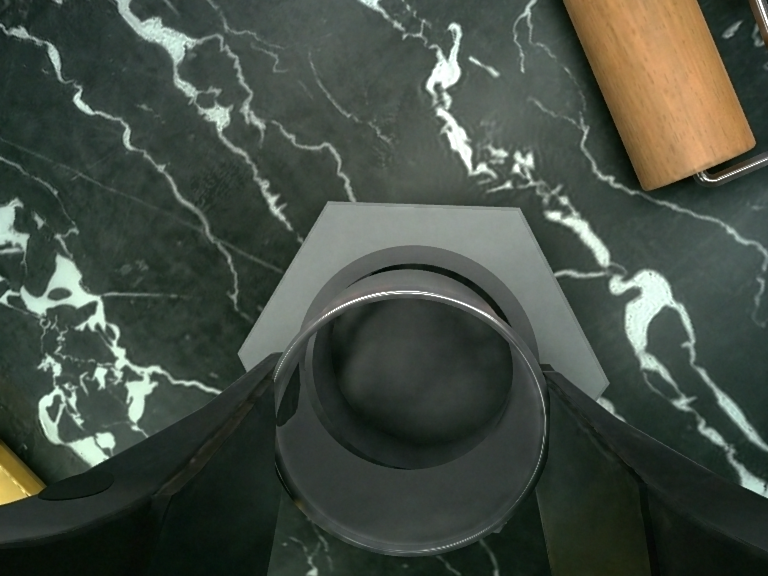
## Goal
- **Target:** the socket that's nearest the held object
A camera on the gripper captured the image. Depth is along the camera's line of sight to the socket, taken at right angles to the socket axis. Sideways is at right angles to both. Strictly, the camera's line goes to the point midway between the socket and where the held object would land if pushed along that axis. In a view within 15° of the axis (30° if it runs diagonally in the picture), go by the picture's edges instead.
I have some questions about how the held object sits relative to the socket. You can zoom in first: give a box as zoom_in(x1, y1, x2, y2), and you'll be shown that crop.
zoom_in(230, 166, 640, 576)
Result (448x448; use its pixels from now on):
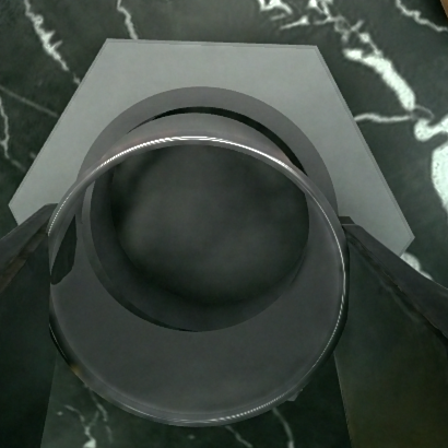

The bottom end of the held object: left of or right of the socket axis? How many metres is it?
Left, 0.001 m

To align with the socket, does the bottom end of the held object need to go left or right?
Right

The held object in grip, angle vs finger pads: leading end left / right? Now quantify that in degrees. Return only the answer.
0°

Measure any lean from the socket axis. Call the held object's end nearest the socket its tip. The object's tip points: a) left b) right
a

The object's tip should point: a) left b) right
b

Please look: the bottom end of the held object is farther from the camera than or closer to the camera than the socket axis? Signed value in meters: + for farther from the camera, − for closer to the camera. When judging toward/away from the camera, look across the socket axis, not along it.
0.000

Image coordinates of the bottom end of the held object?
[194, 226]

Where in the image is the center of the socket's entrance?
[200, 220]

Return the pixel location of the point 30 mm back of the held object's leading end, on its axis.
[193, 277]

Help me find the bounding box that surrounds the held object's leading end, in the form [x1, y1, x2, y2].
[80, 113, 310, 332]

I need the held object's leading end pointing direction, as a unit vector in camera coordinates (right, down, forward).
[0.05, -0.19, 0.98]

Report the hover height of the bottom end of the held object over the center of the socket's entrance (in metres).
0.008 m

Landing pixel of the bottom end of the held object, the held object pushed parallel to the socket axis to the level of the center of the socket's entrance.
[198, 219]

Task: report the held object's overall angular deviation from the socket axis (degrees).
9°
